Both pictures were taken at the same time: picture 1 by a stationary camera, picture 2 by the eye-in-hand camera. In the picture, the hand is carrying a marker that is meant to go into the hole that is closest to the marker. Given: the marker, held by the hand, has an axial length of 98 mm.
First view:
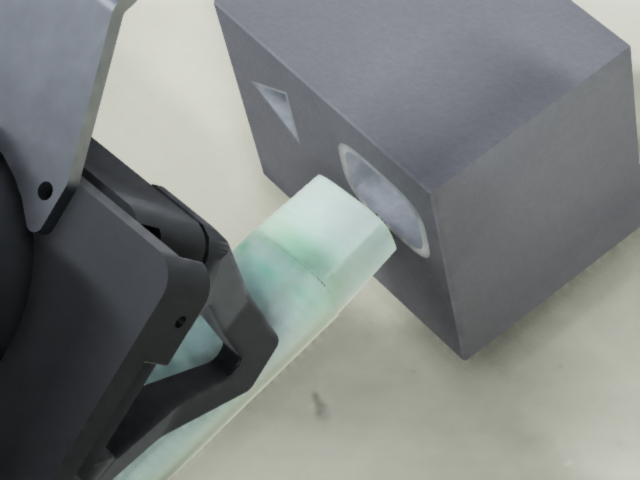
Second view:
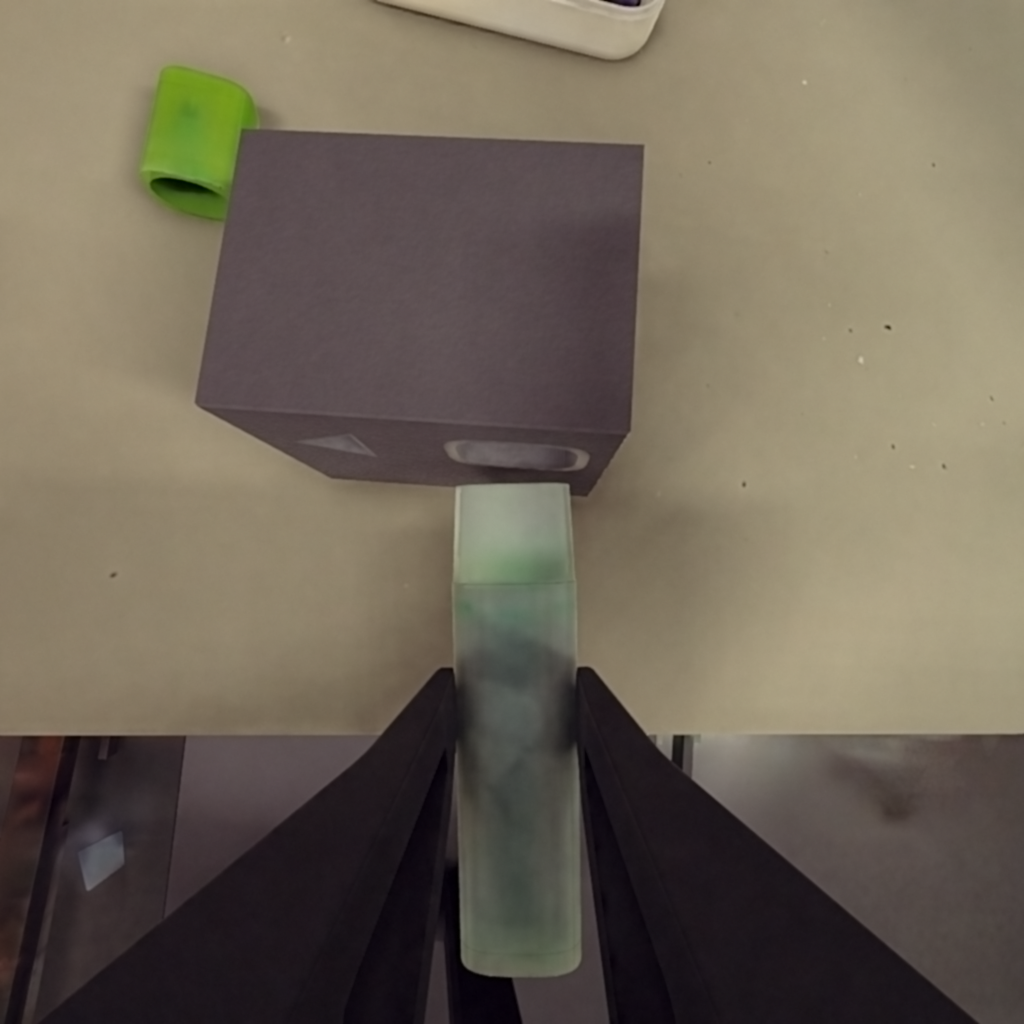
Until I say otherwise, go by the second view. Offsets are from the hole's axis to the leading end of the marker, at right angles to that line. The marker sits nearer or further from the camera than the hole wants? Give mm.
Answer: Nearer, 2.2 mm.
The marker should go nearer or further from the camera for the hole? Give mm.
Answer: Further, 2.2 mm.
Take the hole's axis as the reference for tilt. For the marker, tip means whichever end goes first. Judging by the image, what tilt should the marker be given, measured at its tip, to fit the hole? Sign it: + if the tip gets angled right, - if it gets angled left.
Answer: 6°
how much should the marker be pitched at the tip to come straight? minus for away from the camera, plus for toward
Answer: -6°
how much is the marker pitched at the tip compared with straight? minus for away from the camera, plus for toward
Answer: +6°
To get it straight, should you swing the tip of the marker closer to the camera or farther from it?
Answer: farther
